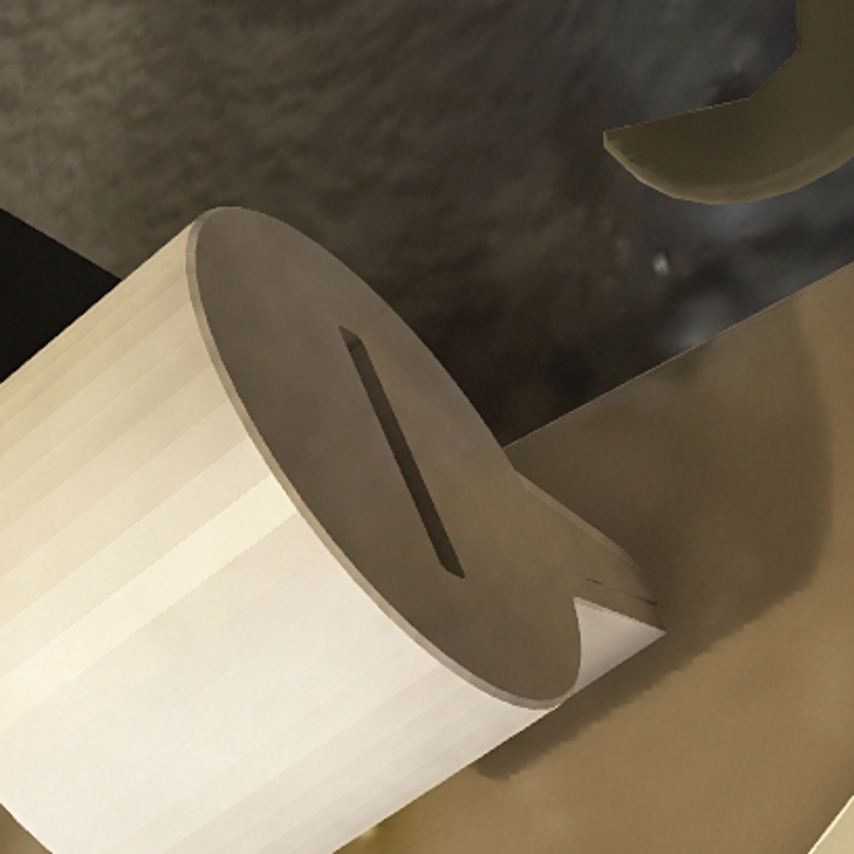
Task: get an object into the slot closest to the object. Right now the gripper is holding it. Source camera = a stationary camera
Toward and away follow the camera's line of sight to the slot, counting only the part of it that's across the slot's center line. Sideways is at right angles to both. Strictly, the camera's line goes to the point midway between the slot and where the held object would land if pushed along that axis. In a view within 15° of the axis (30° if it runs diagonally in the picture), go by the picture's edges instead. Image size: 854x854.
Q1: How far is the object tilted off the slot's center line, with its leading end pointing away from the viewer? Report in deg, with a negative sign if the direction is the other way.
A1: 14

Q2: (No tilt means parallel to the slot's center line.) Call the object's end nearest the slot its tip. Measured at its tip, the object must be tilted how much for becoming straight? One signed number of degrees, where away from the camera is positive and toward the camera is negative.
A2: -14°

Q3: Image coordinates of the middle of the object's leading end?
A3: (610, 60)

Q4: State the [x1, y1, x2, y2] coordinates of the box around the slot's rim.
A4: [336, 322, 467, 581]

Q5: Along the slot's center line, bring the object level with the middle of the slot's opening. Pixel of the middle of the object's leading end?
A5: (259, 340)

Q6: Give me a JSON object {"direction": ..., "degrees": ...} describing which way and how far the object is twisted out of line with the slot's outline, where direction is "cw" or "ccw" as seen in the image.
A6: {"direction": "ccw", "degrees": 2}

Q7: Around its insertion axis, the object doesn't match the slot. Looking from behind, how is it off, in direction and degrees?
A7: Counter-clockwise by 2°

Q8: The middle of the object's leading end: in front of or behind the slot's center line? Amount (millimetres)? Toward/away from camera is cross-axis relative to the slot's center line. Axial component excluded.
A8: 12.2 mm in front

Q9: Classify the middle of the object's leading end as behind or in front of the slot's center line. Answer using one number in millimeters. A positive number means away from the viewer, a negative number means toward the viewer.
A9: -12.2

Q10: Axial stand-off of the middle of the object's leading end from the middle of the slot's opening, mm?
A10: 36.3 mm

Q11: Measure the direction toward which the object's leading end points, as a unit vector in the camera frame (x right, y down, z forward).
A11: [-0.85, 0.09, 0.52]

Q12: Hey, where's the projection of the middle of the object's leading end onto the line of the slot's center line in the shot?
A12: (737, 197)

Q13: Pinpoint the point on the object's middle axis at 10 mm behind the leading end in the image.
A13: (736, 28)

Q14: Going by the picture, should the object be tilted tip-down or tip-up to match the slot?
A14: tip-down

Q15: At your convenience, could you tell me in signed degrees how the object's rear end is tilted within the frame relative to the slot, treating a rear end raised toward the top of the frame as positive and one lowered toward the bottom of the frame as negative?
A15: -24°

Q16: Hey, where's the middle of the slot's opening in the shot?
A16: (399, 447)

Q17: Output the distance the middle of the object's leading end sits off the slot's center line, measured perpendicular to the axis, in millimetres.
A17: 19.0
